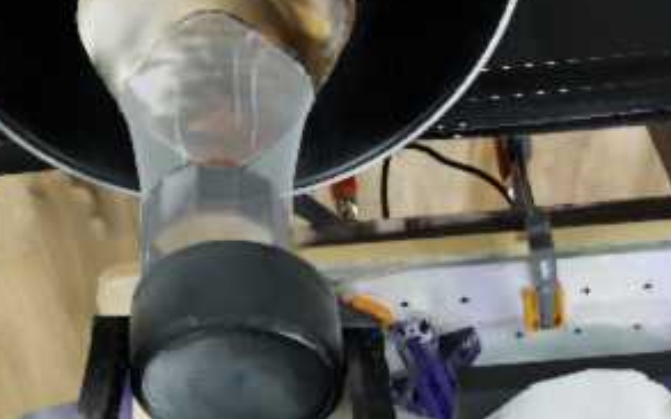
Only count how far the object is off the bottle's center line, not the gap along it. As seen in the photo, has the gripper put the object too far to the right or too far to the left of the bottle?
It has put it too far to the right.
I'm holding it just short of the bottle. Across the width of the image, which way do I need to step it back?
To the left.
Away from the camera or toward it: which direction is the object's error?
Toward the camera.
